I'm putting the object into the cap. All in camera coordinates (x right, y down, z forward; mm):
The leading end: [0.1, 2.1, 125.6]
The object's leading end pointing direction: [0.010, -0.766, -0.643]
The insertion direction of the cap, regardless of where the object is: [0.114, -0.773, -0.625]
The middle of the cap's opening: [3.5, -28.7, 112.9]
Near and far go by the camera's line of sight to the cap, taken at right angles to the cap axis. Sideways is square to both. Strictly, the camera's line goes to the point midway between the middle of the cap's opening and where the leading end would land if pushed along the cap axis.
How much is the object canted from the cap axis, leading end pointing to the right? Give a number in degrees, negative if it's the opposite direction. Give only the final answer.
-6

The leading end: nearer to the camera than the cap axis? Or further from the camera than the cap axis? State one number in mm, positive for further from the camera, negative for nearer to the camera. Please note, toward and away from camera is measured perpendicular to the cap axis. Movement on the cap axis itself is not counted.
-9.4

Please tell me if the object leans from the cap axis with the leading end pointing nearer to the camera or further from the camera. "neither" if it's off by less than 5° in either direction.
neither

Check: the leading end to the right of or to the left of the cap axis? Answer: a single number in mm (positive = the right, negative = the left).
1.1
